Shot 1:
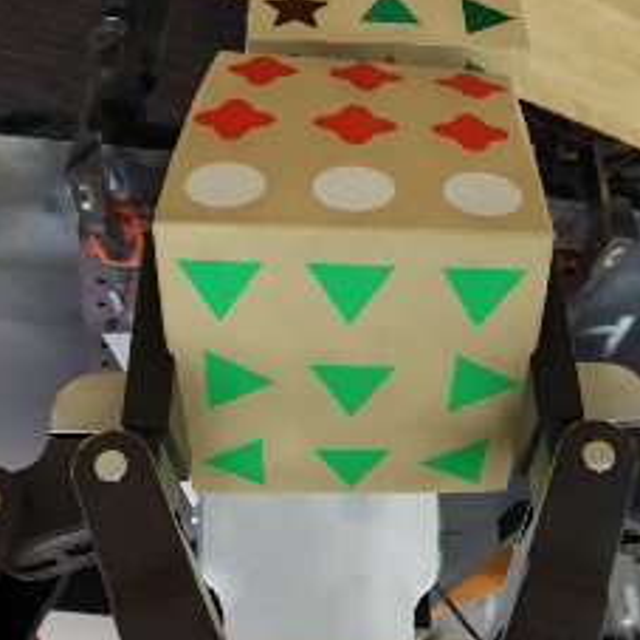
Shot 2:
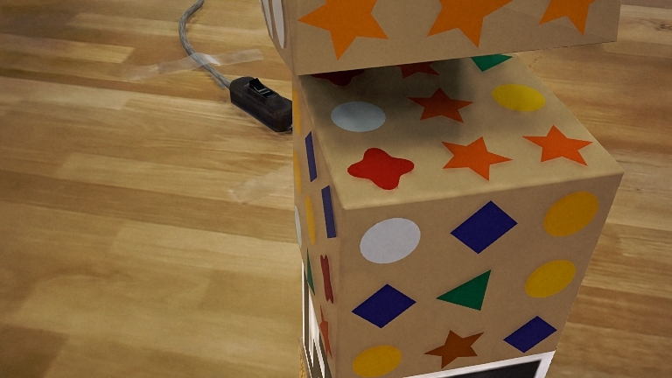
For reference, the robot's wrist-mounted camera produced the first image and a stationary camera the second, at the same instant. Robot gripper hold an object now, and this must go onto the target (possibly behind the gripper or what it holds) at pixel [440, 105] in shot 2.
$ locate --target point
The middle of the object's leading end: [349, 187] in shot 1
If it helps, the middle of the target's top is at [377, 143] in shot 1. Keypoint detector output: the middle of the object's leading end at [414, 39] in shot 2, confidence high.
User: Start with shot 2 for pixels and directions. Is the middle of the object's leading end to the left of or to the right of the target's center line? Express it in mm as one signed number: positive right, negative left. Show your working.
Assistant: Leading end at [414, 39], target at [440, 105]
Gap along the axis ≈ 14.8 mm
Pushed straight on, it lands at [407, 101]
Its miss has a component of 33.1 px left
Scale that way ≈ 4.63 px/mm
Offset = 33.1 / 4.63 = 7.1 mm
Final answer: -7.1

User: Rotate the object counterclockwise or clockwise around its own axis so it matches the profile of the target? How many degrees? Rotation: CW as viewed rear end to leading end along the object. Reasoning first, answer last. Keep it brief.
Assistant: Across its leading end, its midline runs from [275, 53] to [543, 25]
Matched to the target, that would run from [276, 53] to [542, 25]
So it's rolled about 1° clockwise
Final answer: 1° counterclockwise

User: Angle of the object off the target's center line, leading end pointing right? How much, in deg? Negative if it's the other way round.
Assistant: 9

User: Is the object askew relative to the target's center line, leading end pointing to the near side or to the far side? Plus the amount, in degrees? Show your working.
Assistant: If it were straight, the object would be seen about 64° from end-on
It's seen about 82° from end-on
Its rear end leans 82 - 64 = 18° to the far side, so its leading end points to the near side
Final answer: 18° to the near side

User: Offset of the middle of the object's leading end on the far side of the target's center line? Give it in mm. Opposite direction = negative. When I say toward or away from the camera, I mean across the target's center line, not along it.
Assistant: 0.1
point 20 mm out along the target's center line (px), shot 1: [380, 217]
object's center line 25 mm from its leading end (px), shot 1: [351, 260]
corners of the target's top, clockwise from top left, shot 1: [243, 38], [534, 53], [480, 226], [246, 219]
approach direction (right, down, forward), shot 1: [-0.04, -0.82, 0.57]
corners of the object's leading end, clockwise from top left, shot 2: [263, 36], [488, 14], [625, 42], [294, 79]
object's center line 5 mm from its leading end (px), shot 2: [413, 13]
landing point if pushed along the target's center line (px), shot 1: [347, 133]

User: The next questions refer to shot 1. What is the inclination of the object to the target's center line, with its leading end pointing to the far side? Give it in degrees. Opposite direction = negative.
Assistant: 19

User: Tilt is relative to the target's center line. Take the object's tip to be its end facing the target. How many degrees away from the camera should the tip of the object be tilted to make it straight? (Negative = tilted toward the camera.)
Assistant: -19°
